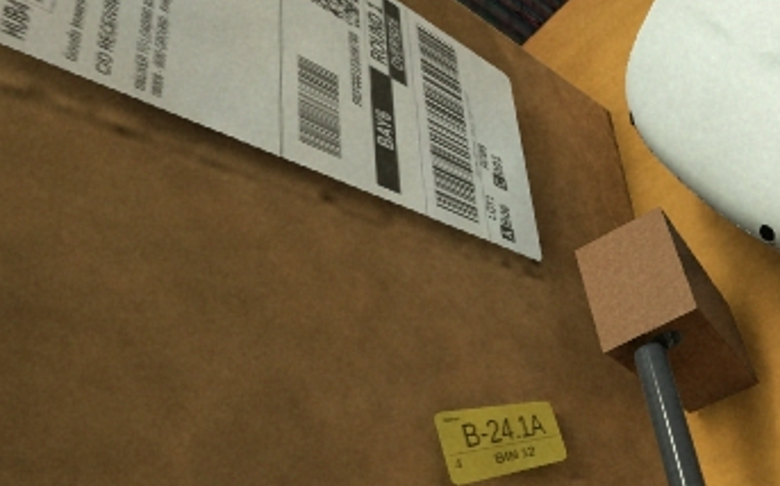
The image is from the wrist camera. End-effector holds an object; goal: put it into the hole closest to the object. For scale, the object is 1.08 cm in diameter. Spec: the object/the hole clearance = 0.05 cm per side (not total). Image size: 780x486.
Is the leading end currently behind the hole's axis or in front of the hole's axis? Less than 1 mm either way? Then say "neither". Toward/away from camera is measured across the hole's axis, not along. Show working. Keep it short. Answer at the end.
Leading end at [648, 350], hole at [665, 341]
Gap along the axis ≈ 2.7 mm
Pushed straight in, it lands at [646, 343]
Its miss has a component of 3.5 px toward the viewer
Scale that way ≈ 1.39 px/mm
Offset = 3.5 / 1.39 = 2.5 mm
Answer: In front
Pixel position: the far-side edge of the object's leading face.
[651, 358]
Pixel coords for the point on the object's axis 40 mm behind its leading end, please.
[679, 456]
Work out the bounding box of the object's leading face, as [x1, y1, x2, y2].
[633, 341, 664, 359]
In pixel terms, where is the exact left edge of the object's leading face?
[633, 354]
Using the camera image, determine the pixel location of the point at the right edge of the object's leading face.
[664, 345]
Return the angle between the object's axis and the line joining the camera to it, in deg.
58°
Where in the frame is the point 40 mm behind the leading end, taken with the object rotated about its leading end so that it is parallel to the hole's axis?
[682, 458]
